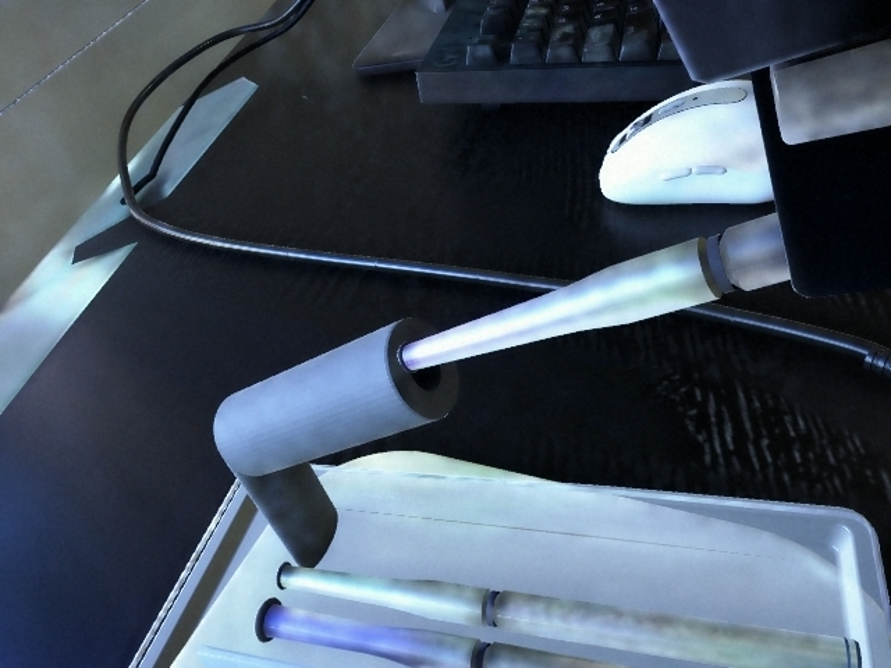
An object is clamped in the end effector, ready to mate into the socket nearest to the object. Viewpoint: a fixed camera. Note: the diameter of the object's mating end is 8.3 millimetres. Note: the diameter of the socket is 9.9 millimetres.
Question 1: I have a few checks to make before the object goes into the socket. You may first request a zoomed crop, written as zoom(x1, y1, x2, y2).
zoom(250, 160, 550, 460)
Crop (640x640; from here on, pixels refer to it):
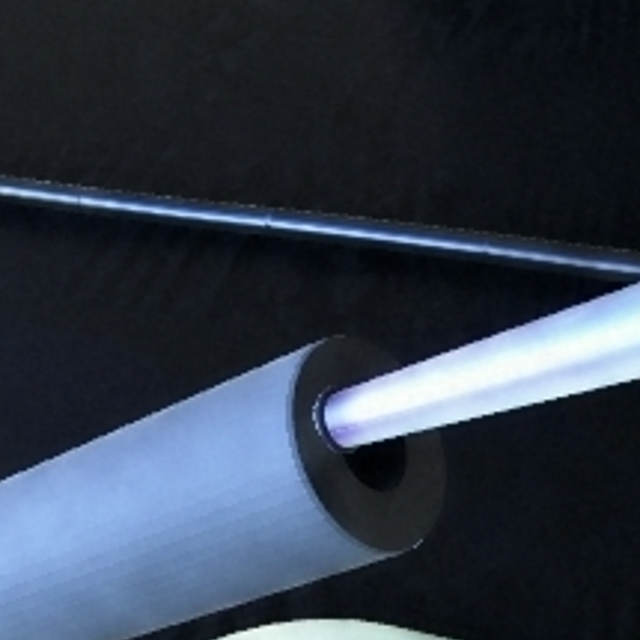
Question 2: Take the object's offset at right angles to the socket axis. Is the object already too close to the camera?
Yes
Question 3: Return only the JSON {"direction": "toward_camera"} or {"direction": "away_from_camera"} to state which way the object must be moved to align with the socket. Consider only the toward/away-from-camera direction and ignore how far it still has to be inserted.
{"direction": "away_from_camera"}
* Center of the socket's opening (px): (372, 442)
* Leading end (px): (335, 421)
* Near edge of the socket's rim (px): (341, 454)
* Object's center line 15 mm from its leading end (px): (468, 382)
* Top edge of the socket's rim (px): (354, 394)
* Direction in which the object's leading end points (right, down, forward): [-0.78, 0.24, 0.57]
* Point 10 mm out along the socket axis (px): (451, 412)
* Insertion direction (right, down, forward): [-0.75, 0.30, 0.59]
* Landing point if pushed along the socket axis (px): (304, 433)
